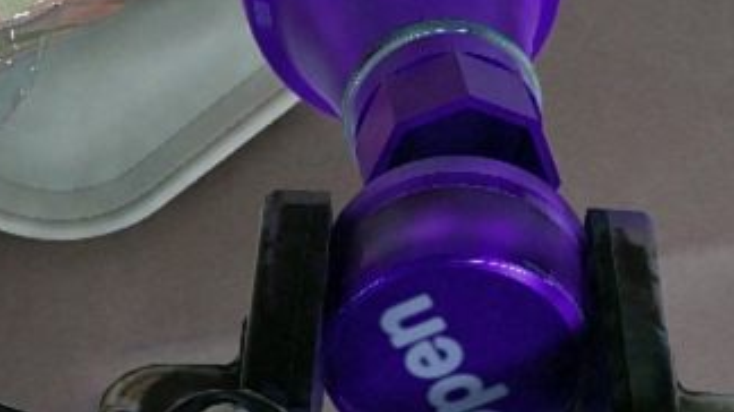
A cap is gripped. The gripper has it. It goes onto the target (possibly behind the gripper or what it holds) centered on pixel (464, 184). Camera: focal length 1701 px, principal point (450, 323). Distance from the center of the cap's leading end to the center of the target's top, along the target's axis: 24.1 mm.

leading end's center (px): (458, 273)
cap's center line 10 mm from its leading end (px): (457, 326)
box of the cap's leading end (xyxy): [323, 155, 593, 380]
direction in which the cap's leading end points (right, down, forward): [0.01, -0.58, 0.82]
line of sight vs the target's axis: 31 degrees
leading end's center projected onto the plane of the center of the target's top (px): (429, 163)
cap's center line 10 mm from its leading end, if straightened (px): (472, 325)
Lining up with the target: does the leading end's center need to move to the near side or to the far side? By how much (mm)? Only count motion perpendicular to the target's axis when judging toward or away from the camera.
4.1 mm to the far side
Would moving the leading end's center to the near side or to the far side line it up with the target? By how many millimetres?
4.1 mm to the far side
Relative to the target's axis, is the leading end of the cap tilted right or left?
right
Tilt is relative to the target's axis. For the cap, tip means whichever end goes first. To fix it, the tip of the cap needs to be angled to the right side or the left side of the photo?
It needs to be angled to the left side.
